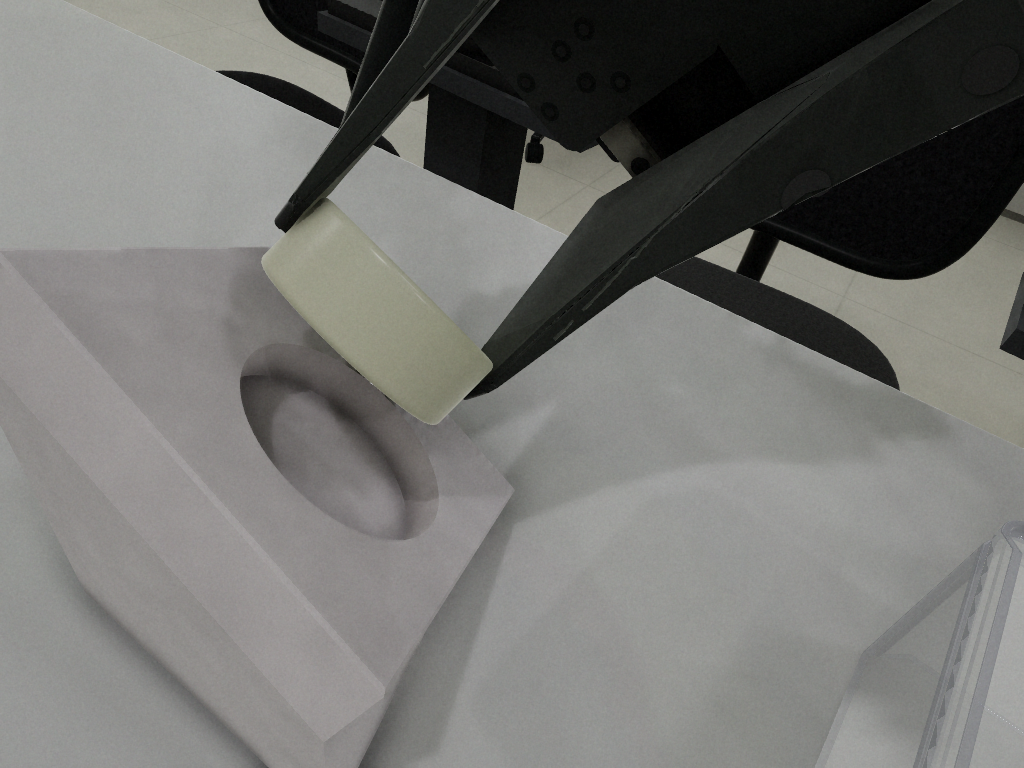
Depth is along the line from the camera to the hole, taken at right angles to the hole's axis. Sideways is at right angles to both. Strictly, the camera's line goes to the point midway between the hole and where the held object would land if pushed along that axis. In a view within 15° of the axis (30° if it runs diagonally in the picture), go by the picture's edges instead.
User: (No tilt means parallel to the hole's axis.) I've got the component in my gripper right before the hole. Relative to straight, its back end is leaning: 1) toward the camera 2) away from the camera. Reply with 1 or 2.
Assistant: 2
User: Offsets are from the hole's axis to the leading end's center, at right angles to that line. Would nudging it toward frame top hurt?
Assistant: Yes
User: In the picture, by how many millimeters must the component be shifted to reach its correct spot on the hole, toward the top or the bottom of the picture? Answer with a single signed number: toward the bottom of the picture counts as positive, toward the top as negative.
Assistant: +13 mm
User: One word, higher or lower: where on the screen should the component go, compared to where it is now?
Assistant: lower
